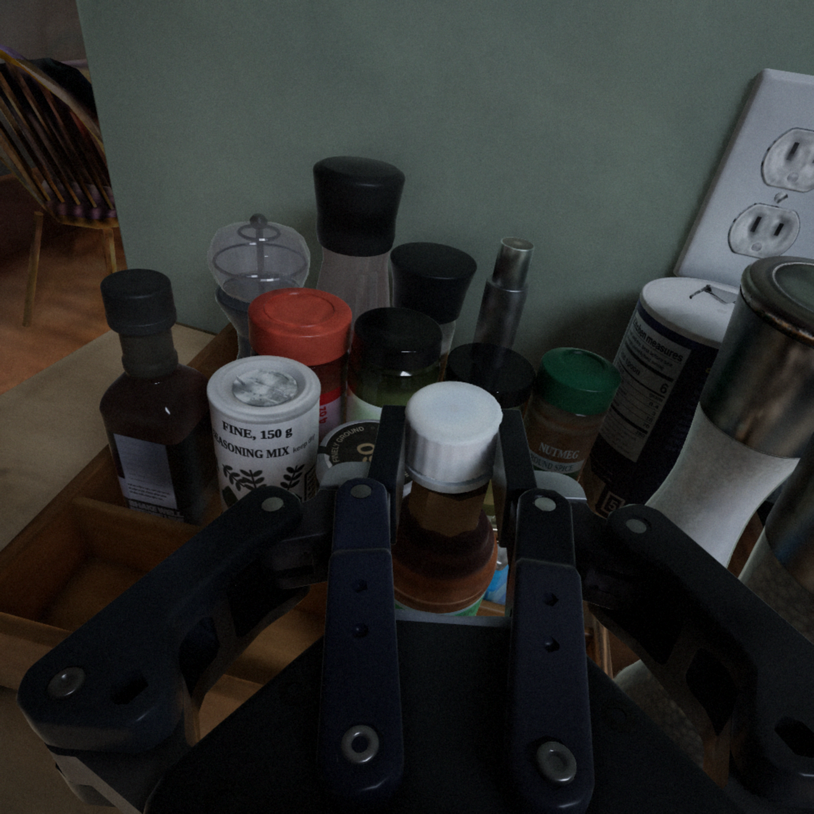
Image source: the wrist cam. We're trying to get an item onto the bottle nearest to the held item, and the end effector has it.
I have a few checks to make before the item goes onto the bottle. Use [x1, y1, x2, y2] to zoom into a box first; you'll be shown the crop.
[330, 370, 520, 560]
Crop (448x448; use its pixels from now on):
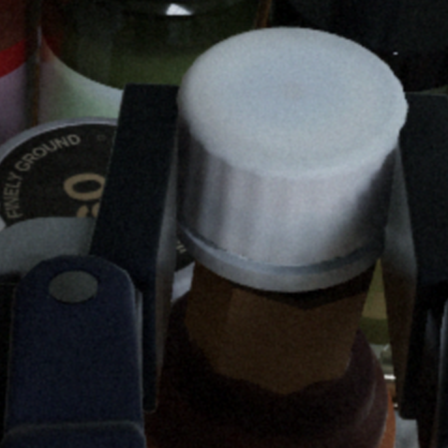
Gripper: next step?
Tilt the item's upper end 5° right and 4° to the far side, pivoting on its leading end. Shift the item 2 mm right. Then slide it straight on.
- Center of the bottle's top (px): (291, 239)
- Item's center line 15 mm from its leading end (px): (289, 118)
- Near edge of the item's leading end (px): (262, 291)
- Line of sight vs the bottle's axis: 47°
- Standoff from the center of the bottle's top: 6 mm
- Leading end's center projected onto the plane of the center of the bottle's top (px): (275, 236)
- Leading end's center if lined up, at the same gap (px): (298, 207)
